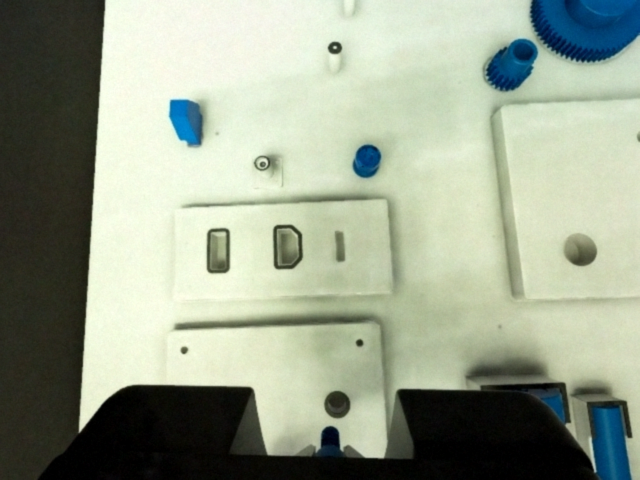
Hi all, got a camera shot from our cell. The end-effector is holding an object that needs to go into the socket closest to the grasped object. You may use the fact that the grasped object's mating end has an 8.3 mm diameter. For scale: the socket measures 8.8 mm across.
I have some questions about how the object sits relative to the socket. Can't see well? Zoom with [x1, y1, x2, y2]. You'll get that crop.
[270, 360, 380, 470]
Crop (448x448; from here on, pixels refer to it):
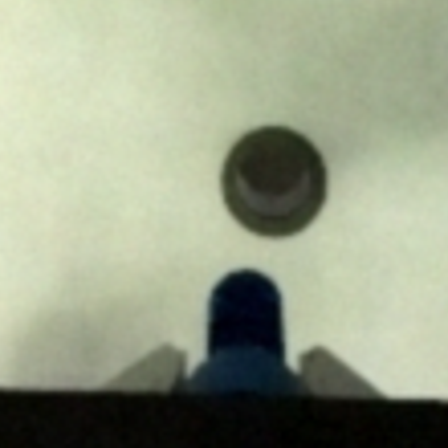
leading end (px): [245, 303]
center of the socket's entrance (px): [274, 182]
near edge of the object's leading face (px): [243, 266]
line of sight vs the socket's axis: 15°
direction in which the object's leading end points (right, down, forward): [0.04, 0.02, 1.00]
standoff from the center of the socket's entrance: 13.9 mm
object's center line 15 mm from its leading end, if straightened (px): [246, 358]
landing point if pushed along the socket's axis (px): [245, 261]

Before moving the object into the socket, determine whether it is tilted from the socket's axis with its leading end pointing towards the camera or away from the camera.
towards

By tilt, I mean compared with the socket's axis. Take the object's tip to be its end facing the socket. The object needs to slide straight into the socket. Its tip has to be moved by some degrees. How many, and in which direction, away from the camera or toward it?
8 degrees, away from the camera.

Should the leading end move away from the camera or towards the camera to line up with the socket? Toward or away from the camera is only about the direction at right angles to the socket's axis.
towards

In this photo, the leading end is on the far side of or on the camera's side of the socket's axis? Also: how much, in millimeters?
far side, 8.9 mm
